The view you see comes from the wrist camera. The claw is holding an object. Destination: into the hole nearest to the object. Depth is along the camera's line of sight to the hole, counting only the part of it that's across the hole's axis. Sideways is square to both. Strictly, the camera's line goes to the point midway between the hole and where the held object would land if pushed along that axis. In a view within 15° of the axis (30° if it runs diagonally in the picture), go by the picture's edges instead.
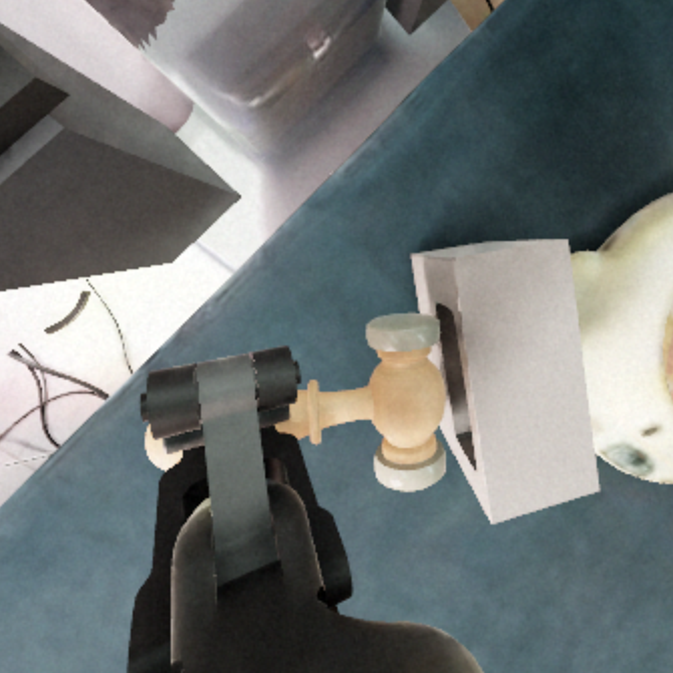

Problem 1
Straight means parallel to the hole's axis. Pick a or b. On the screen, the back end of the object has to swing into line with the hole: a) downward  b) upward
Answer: a
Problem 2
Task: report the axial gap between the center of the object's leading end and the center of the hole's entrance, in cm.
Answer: 0.59 cm
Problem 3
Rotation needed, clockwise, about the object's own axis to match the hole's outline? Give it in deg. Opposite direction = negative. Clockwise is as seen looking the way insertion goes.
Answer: -1
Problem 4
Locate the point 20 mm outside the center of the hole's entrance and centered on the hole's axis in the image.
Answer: (414, 390)
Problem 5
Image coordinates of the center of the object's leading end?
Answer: (443, 390)
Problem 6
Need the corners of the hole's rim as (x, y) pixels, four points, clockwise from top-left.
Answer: (434, 299), (454, 311), (478, 477), (454, 437)
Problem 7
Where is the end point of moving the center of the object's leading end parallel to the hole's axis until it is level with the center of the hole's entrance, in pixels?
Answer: (455, 387)
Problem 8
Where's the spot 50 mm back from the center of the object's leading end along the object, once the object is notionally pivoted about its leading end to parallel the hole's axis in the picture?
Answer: (338, 414)
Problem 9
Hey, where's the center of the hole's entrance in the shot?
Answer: (454, 381)
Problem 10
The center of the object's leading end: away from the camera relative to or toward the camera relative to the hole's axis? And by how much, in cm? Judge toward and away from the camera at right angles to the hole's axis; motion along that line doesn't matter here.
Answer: Can't tell exactly from this view: probably between 0.60 cm toward and 1.30 cm away. A closer look or another angle would help.
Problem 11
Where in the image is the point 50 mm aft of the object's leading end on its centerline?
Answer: (336, 407)
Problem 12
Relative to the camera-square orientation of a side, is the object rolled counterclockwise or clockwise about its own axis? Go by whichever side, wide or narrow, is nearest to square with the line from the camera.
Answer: Clockwise
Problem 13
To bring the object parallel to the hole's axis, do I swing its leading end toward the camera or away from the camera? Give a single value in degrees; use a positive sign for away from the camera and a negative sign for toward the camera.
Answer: -6
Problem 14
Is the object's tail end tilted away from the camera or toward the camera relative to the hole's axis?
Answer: Toward
